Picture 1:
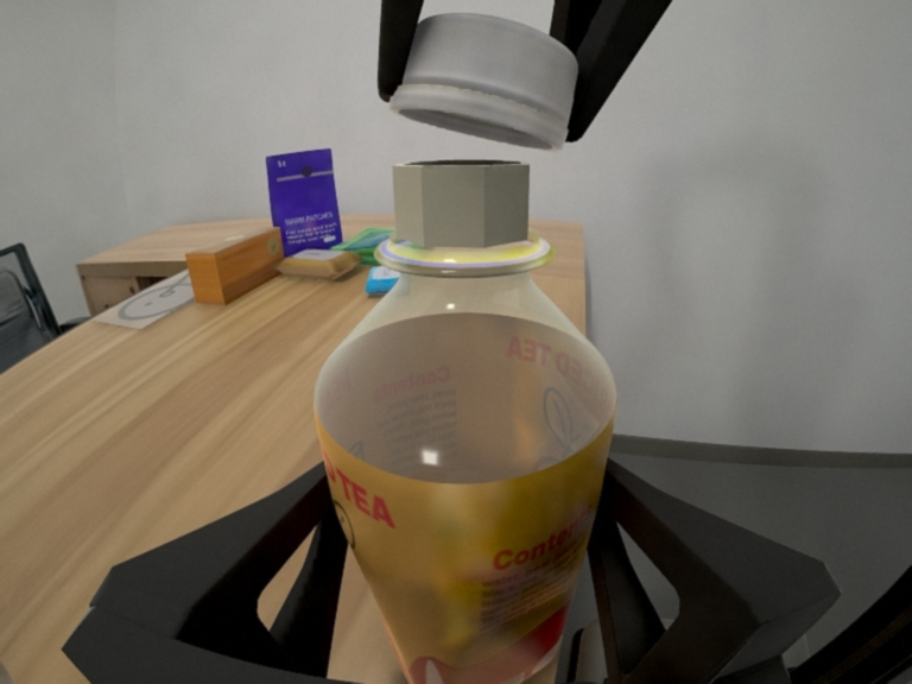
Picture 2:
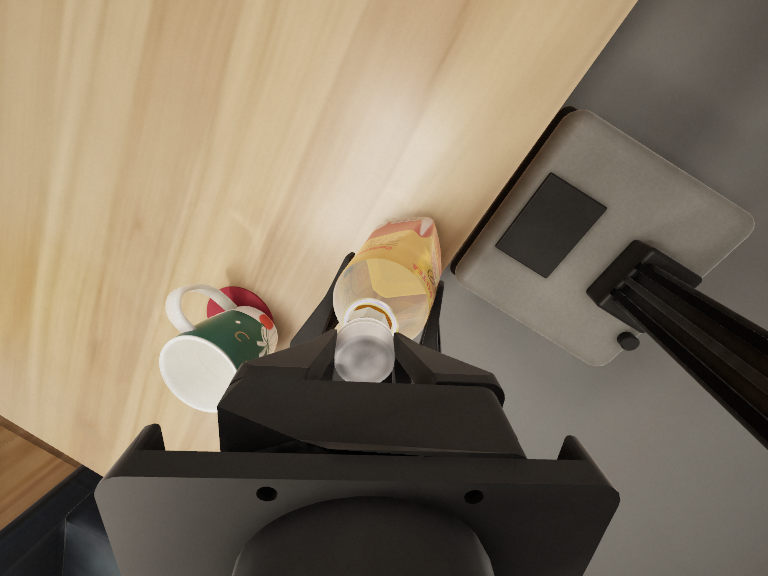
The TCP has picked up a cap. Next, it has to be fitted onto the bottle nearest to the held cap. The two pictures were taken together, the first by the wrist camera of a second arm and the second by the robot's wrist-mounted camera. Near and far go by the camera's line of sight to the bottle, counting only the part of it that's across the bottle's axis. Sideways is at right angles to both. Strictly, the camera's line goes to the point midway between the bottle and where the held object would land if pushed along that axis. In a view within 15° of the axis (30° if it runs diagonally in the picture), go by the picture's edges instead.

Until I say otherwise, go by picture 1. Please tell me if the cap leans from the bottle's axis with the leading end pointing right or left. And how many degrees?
left, 14°
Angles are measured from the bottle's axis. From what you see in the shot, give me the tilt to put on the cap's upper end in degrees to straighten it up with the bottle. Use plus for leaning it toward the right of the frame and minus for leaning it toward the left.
-14°
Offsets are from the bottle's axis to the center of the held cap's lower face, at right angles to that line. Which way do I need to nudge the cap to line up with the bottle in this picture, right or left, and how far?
Left, 2.1 mm
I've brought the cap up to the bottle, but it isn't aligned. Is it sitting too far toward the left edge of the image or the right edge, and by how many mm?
The right edge, 2.1 mm
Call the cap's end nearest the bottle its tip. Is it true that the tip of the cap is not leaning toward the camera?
No
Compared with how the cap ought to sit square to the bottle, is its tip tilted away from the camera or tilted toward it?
Toward it
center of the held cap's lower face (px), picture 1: [475, 128]
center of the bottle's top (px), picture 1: [463, 162]
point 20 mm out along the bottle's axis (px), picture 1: [461, 49]
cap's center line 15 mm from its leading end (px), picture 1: [495, 49]
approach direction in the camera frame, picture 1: [0.02, 0.89, 0.46]
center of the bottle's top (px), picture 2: [363, 337]
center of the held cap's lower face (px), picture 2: [364, 344]
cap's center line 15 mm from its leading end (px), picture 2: [364, 360]
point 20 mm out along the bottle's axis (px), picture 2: [352, 358]
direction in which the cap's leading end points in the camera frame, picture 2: [-0.06, -0.36, 0.93]
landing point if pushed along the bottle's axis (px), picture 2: [367, 338]
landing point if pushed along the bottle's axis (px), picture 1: [475, 162]
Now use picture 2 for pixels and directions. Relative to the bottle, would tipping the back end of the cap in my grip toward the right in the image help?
No
